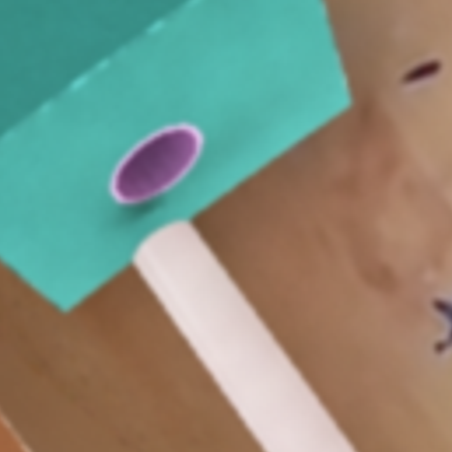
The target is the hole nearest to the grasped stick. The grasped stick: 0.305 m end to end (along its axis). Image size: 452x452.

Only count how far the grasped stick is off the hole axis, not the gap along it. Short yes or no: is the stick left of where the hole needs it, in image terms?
Yes
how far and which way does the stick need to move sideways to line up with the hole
6.6 mm right
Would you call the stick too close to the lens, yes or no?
No
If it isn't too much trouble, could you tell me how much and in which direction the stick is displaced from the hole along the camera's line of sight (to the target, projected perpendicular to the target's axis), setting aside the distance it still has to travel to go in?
7.3 mm away from the camera
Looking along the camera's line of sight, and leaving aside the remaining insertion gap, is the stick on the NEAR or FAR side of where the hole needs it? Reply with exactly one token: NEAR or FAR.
FAR
